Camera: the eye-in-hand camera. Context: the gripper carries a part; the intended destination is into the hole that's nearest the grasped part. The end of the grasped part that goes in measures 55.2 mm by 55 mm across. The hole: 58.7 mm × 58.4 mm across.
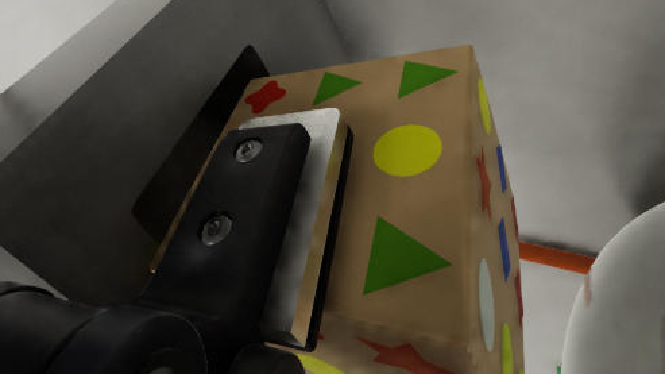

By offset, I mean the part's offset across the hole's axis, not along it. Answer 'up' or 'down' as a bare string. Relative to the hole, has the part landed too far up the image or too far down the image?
down

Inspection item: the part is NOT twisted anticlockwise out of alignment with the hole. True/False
False

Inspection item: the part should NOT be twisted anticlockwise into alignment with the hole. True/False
True

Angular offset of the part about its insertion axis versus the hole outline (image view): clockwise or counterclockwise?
counterclockwise
